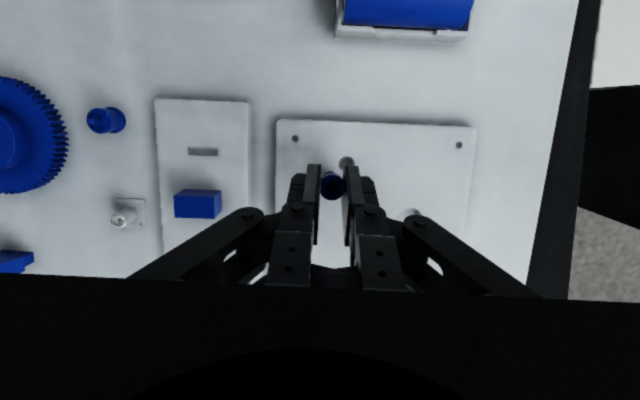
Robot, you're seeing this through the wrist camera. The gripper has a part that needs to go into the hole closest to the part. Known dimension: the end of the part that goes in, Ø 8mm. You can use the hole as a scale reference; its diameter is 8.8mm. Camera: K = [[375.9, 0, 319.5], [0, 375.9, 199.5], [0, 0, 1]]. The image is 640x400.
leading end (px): (330, 178)
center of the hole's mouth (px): (346, 164)
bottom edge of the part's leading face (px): (330, 185)
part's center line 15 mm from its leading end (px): (331, 183)
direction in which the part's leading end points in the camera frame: [0.00, -0.22, 0.98]
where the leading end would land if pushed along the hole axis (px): (330, 177)

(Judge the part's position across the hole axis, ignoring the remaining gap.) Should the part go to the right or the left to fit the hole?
It should go to the right.

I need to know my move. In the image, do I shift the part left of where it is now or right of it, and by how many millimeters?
Right of it, 9.2 mm

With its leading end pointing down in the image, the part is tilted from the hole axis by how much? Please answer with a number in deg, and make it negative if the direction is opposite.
1

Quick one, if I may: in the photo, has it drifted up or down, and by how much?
Down, 7.2 mm
